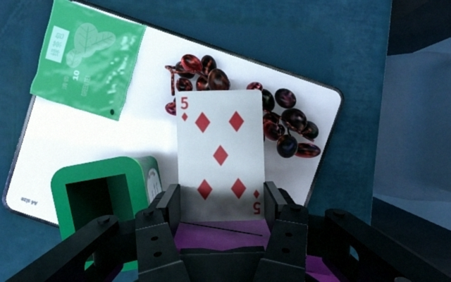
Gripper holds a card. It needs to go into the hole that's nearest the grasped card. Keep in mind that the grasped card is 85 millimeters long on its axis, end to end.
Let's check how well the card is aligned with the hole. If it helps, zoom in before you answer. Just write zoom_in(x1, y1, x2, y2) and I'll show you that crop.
zoom_in(40, 2, 320, 282)
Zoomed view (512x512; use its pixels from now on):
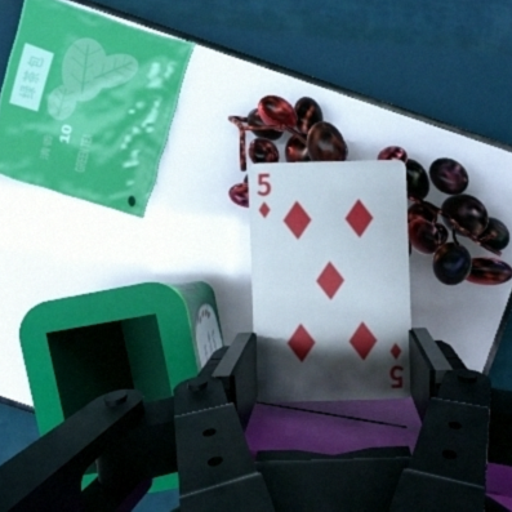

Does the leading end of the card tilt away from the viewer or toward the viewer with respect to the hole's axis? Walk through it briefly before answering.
If it were straight, the card would be seen about 68° from end-on
It's seen about 70° from end-on
Its rear end leans 70 - 68 = 2° away from the viewer, so its leading end points toward the viewer
So: Toward

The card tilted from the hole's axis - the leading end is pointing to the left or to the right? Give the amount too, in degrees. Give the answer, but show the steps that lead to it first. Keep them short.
Leading end at [334, 400]
50 mm back along its center line: [330, 260]
If it were straight, that would be at [358, 262]
The difference has a component of 28.6 px to the left
At about 2.83 px/mm, that's 28.6 / 2.83 = 10.1 mm
Its rear end leans asin(10.1 / 50) = 12° that way, so its leading end points to the right
So: 12° right

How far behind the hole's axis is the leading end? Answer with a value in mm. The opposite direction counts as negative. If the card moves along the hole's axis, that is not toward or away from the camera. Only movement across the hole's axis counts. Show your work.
Leading end at [334, 400], hole at [331, 414]
Gap along the axis ≈ 8.2 mm
Pushed straight in, it lands at [330, 422]
Its miss has a component of 8.2 px toward the viewer
Scale that way ≈ 1.22 px/mm
Offset = 8.2 / 1.22 = 6.7 mm
So: -6.7
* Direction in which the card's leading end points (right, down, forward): [0.03, 1.00, 0.00]
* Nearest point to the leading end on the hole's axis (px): [335, 393]
